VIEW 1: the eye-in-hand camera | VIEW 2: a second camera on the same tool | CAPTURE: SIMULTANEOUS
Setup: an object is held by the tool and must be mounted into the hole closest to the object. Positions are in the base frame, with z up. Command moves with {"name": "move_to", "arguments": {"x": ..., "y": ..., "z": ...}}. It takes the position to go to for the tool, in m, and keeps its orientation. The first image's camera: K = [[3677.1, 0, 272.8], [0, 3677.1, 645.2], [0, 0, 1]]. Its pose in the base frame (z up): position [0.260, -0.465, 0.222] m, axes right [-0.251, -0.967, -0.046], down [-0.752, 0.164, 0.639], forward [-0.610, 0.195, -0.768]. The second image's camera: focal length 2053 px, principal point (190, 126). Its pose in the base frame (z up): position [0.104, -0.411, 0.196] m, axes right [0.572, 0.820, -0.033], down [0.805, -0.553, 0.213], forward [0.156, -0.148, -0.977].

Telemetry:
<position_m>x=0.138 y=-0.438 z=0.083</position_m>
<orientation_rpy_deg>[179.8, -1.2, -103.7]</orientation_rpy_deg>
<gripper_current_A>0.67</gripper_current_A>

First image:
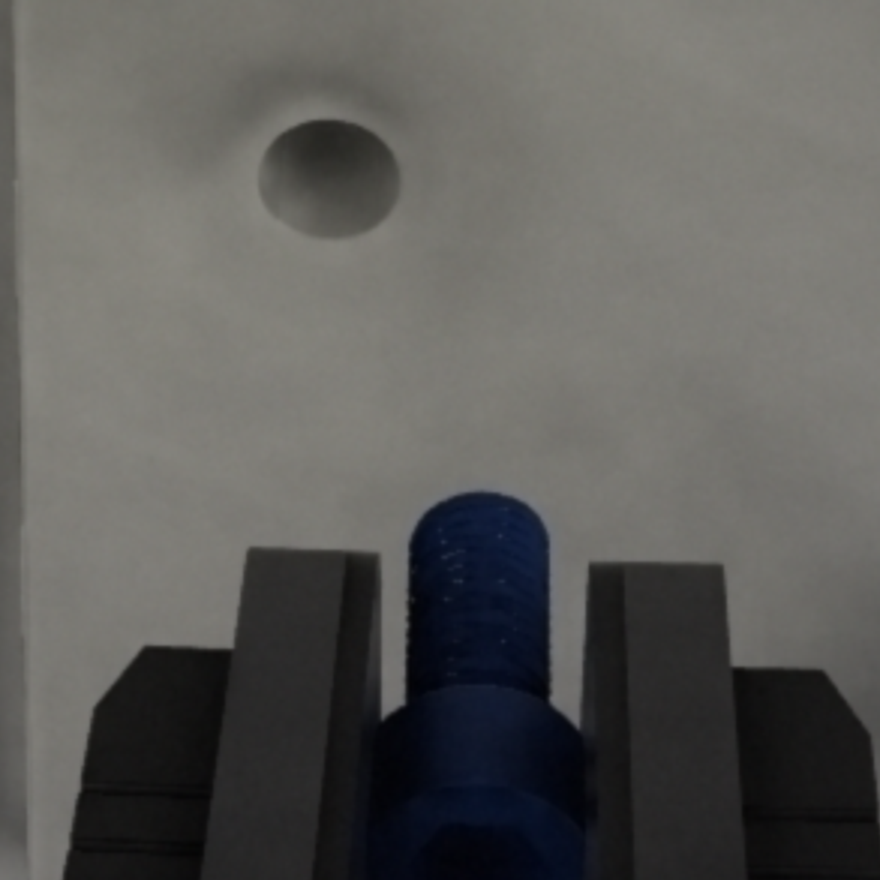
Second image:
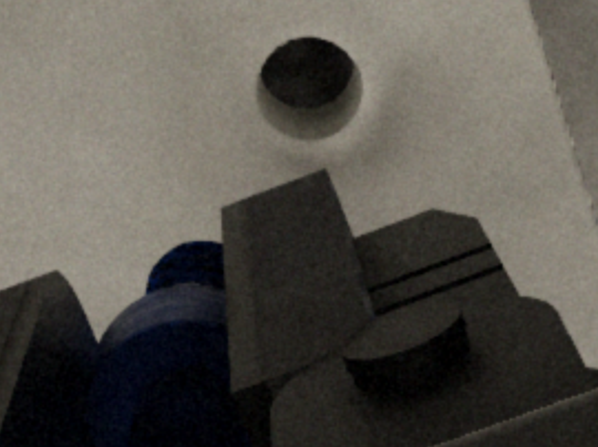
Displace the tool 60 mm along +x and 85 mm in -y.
{"name": "move_to", "arguments": {"x": 0.198, "y": -0.523, "z": 0.083}}
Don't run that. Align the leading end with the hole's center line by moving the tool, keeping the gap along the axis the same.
{"name": "move_to", "arguments": {"x": 0.138, "y": -0.428, "z": 0.083}}
